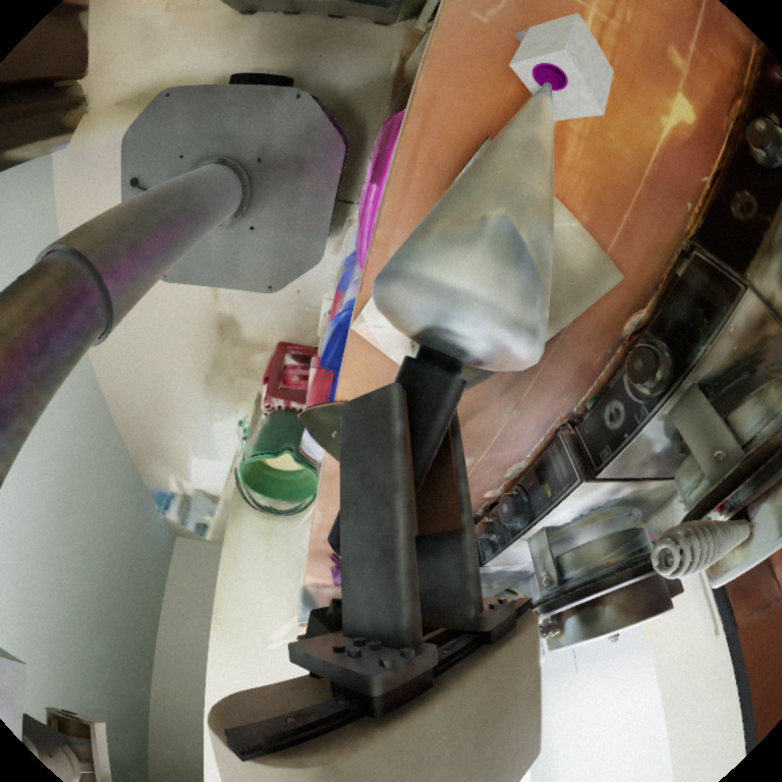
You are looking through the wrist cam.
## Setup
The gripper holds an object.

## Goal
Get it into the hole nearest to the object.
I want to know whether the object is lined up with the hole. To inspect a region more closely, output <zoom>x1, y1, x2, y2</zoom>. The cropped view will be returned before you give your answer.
<zoom>450, 30, 580, 160</zoom>
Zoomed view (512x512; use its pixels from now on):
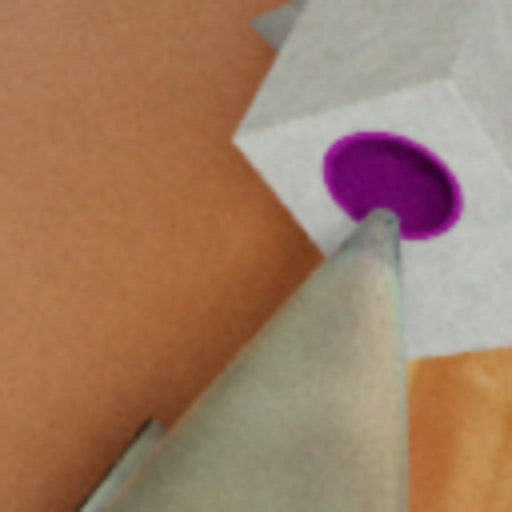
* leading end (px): [386, 212]
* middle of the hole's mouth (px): [392, 186]
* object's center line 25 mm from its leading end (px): [349, 317]
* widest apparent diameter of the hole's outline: 130 px
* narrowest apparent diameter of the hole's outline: 86 px
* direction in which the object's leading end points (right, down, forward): [0.39, -0.92, -0.06]
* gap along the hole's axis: 0.9 cm
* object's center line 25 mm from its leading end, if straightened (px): [343, 317]
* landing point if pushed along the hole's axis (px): [400, 179]
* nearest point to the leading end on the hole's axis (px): [378, 219]
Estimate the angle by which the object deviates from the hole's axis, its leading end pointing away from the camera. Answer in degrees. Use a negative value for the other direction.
1
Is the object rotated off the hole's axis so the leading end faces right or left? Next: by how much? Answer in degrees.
1° left
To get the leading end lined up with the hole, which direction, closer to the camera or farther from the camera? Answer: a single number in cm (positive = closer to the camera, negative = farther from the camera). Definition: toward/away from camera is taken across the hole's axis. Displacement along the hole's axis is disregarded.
-0.2
